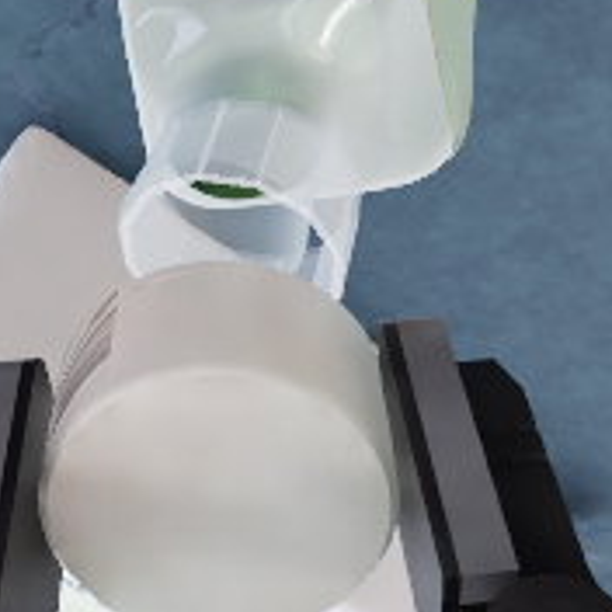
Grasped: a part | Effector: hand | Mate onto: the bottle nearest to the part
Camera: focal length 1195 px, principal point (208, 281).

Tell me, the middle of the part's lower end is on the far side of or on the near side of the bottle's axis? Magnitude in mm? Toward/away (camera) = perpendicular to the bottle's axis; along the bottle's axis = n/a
Near side, 10.4 mm
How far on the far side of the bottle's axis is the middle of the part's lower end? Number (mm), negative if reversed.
-10.4
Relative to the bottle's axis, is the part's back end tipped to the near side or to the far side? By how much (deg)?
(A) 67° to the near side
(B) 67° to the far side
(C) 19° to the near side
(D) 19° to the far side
C
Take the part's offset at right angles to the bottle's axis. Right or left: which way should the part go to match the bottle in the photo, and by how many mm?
Left, 4.2 mm
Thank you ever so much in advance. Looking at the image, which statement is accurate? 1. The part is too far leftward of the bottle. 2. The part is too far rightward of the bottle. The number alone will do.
2
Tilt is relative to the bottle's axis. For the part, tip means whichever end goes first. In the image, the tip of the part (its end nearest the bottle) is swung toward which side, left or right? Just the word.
left
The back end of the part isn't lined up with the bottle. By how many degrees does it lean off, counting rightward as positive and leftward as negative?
+9°
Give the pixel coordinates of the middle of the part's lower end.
(220, 403)
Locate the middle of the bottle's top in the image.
(230, 260)
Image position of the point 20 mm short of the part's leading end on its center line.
(218, 516)
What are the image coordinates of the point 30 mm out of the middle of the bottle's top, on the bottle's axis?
(176, 428)
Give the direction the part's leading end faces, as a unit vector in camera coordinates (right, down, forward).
[0.02, -0.50, 0.87]
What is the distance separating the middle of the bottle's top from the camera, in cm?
17.0 cm
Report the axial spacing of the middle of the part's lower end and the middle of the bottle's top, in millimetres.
31.8 mm
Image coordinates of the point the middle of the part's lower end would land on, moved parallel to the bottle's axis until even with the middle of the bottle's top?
(273, 220)
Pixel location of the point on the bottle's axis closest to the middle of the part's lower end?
(173, 440)
